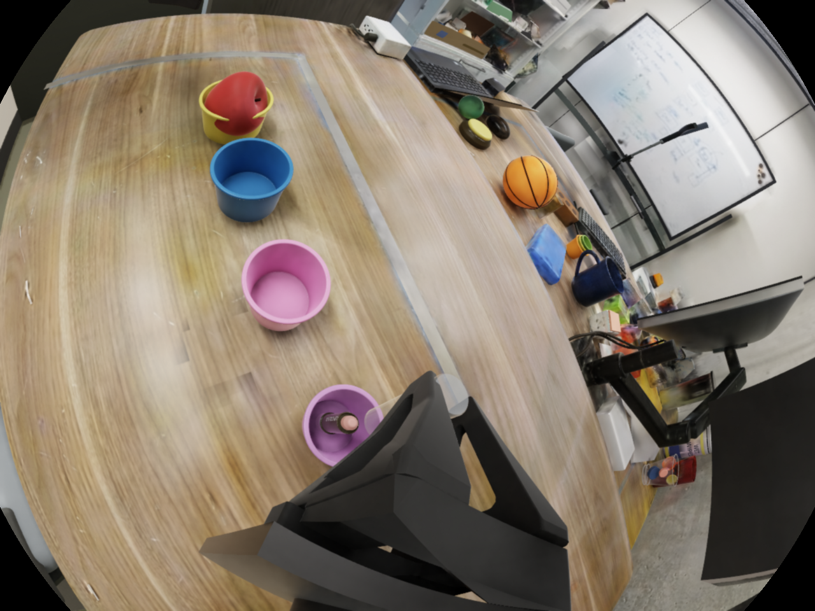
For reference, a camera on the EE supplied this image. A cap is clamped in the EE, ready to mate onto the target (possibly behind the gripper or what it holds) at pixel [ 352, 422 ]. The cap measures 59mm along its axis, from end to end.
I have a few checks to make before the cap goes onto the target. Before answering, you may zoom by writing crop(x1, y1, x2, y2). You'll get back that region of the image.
crop(330, 370, 430, 470)
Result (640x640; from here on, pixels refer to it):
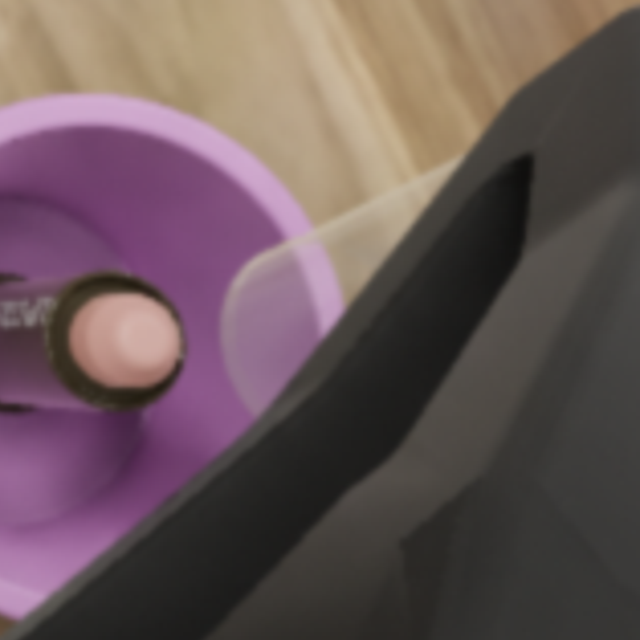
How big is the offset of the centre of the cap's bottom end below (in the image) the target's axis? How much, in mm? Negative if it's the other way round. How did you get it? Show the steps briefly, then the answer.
Leading end at [323, 349], target at [146, 339]
Gap along the axis ≈ 36.1 mm
Pushed straight on, it lands at [177, 351]
Its miss has a component of 12.2 px down in the image
Scale that way ≈ 9.62 px/mm
Offset = 12.2 / 9.62 = 1.3 mm
So: 1.3
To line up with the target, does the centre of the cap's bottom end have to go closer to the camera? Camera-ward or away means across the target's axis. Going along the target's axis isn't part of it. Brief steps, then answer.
Leading end at [323, 349], target at [146, 339]
Gap along the axis ≈ 36.1 mm
Pushed straight on, it lands at [177, 351]
Its miss has a component of 30.2 px farther from the camera
Scale that way ≈ 9.2 px/mm
Offset = 30.2 / 9.2 = 3.3 mm
So: Yes
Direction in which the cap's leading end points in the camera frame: [-0.57, 0.48, 0.66]
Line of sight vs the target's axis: 20°
